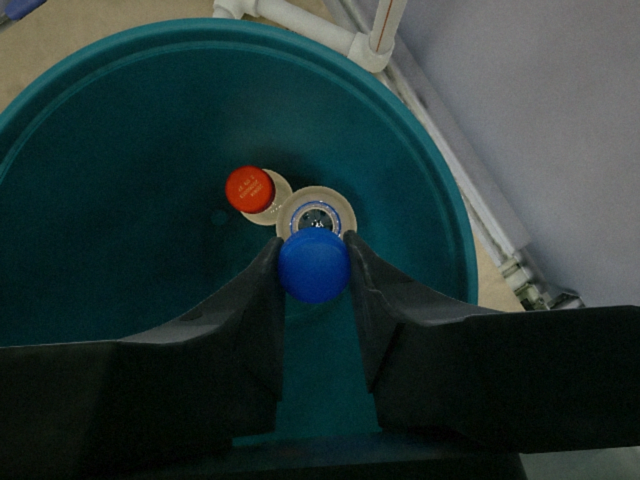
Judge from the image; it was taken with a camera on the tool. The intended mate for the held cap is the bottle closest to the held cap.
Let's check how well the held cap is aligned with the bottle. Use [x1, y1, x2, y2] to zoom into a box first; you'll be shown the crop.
[210, 180, 370, 340]
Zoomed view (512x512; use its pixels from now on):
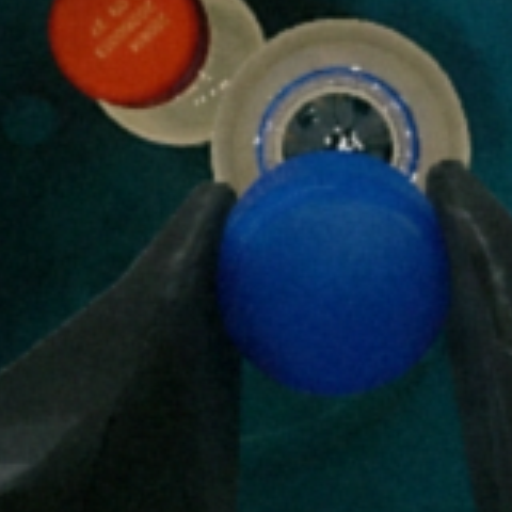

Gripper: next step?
Tilt the held cap's rear end 13° up in the image, pivoting on its leading end. Move the held cap 15.4 mm up in the image. Then guide it straight on.
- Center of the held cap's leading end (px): [333, 258]
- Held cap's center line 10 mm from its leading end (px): [334, 284]
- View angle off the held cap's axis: 19°
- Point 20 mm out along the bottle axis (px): [334, 147]
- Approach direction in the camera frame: [0.00, -0.04, 1.00]
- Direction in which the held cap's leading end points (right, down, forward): [-0.04, -0.27, 0.96]

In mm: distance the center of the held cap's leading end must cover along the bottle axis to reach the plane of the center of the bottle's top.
Can't tell exactly from nearly end-on: roughly 35 to 53 mm. A look from the side would help.
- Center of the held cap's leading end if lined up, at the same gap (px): [332, 145]
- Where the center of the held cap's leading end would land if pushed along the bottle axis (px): [337, 235]
